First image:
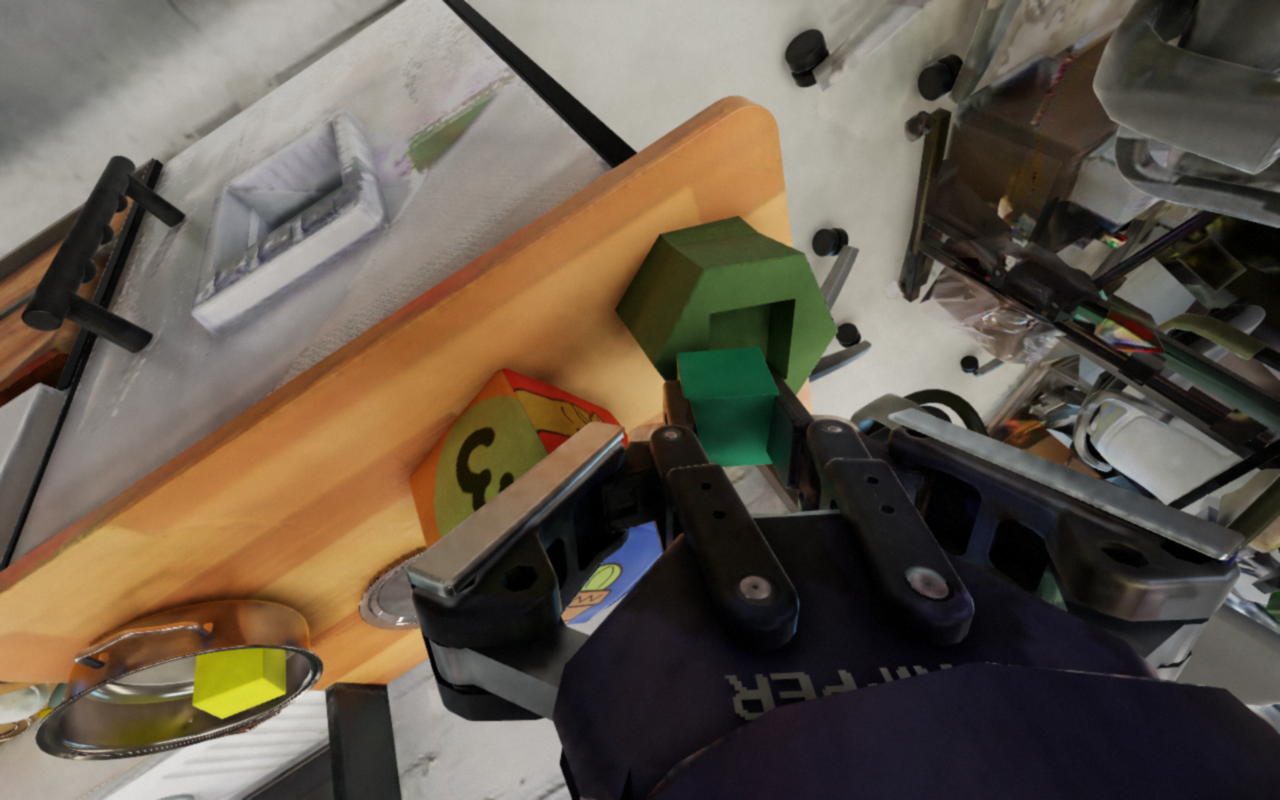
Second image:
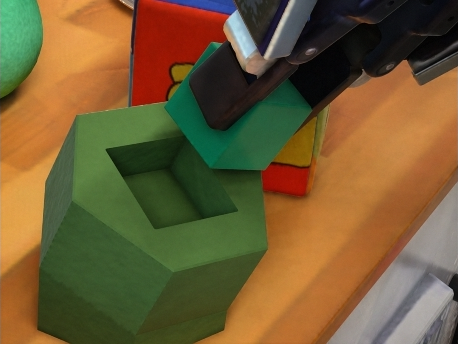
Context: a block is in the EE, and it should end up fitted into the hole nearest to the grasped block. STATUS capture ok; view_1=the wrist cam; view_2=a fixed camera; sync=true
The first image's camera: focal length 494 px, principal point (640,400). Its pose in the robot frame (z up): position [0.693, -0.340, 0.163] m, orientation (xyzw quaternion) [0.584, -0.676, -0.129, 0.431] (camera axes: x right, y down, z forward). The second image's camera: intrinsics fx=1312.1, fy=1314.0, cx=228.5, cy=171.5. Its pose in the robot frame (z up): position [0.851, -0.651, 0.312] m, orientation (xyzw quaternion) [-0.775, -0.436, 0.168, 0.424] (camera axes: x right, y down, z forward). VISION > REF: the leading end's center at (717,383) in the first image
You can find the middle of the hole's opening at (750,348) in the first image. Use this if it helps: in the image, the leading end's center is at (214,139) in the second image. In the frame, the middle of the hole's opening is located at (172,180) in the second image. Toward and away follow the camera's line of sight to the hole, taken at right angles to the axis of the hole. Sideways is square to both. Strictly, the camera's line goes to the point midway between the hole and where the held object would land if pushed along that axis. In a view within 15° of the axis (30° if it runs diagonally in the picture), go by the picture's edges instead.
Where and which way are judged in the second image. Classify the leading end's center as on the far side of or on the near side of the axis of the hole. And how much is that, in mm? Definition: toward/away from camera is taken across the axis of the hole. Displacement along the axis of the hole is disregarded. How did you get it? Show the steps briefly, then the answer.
The second image: leading end at (214,139), hole at (172,180)
The first image: leading end at (717,383), hole at (750,348)
Let g be the gap along the axis, d the offset away from the second image's camera, and s the offset to the right in the second image
s ≈ 5.5 mm
In the second image it looks 18.8 mm out along the axis: 0.74 g + 0.67 d - 0.01 s = 18.8
In the first image it looks 17.5 mm across the axis (down is positive): 0.99 d - 0.11 s = 17.5
Solving: g = 8.9 mm, d = 18.3 mm
So: far side, 18.3 mm
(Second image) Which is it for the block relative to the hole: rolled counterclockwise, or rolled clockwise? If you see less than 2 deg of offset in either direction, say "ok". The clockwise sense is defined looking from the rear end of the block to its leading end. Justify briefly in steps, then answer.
Across its leading end, its midline runs from (191,109) to (238,170)
Matched to the hole, that would run from (192,109) to (237,170)
So it's rolled about 1° counterclockwise
So: ok
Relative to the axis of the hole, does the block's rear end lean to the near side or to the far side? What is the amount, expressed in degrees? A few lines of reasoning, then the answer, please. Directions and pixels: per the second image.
If it were straight, the block would be seen about 50° from end-on
It's seen about 65° from end-on
Its rear end leans 65 - 50 = 15° to the far side, so its leading end points to the near side
So: far side, 15 deg
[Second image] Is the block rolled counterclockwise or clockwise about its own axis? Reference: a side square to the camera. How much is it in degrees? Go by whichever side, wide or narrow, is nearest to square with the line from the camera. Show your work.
Across its leading end, its midline runs from (191,109) to (238,170)
Square to the camera, that would run from (179,112) to (248,165)
So it's rolled about 32° clockwise
So: clockwise, 32 deg
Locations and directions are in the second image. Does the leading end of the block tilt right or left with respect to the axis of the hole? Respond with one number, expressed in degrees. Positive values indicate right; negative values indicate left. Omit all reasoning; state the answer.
-7
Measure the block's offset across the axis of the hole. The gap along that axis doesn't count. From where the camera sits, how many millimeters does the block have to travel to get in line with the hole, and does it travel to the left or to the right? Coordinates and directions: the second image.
5.5 mm, to the left
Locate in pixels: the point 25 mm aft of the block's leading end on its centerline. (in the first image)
(728,425)
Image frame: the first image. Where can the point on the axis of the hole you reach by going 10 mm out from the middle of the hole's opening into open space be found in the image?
(763,359)
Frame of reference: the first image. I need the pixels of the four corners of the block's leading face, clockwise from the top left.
(676,352), (759,346), (754,412), (678,417)
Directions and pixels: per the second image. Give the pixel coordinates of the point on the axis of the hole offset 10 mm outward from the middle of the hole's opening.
(183,160)
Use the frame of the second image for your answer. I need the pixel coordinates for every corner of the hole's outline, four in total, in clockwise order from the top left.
(104,148), (188,134), (239,211), (154,229)
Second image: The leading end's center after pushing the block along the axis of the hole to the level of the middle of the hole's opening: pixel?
(204,157)
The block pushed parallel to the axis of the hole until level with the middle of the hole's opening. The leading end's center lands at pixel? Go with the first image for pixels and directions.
(707,372)
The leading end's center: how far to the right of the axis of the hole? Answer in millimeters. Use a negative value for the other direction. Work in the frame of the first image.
-18.0
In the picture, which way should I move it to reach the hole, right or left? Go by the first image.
right
